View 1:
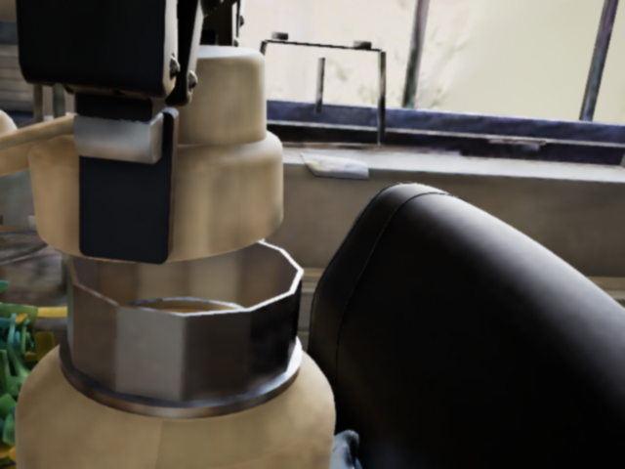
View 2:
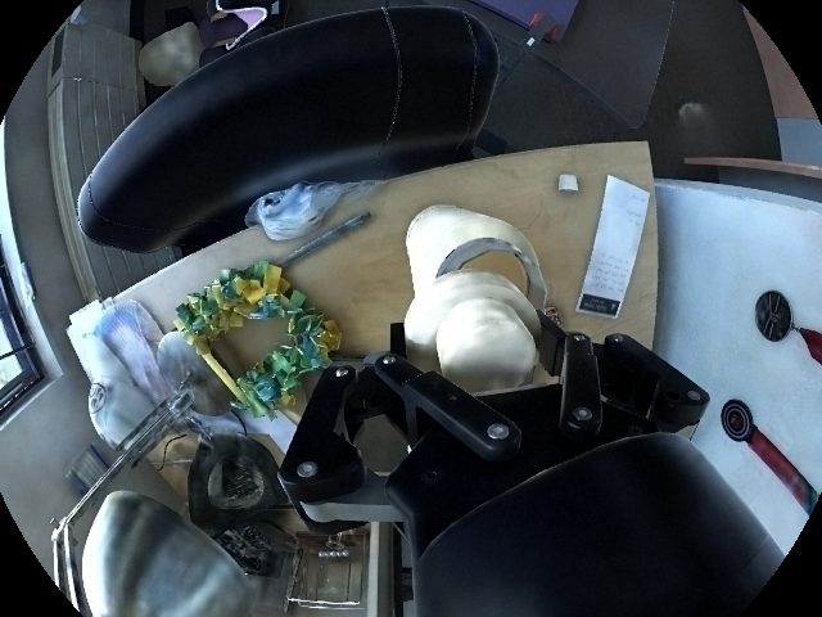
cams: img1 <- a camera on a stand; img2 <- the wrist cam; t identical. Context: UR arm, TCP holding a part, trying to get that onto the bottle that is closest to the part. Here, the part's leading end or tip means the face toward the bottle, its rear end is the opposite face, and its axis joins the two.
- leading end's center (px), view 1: (163, 220)
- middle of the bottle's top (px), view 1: (187, 265)
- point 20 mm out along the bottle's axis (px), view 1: (191, 195)
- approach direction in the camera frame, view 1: [-0.10, 0.94, 0.32]
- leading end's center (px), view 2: (467, 327)
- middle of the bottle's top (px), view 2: (497, 303)
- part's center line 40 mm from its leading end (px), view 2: (484, 372)
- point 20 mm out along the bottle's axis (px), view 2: (508, 317)
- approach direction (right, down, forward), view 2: [-0.04, -0.36, 0.93]
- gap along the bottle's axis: 6 mm
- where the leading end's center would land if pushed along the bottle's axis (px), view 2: (465, 323)
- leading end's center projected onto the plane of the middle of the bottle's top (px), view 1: (163, 238)

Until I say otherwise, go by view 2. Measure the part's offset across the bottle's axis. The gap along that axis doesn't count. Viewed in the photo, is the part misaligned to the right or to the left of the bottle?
Left

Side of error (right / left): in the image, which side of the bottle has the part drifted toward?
Left

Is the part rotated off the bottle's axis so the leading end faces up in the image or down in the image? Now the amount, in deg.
up, 5 degrees

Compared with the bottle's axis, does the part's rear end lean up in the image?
no

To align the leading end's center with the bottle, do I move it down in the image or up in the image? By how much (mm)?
up, 12 mm

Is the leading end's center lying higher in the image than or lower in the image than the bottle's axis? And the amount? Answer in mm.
lower, 12 mm

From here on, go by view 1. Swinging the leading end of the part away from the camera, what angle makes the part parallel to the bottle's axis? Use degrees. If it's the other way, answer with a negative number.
1
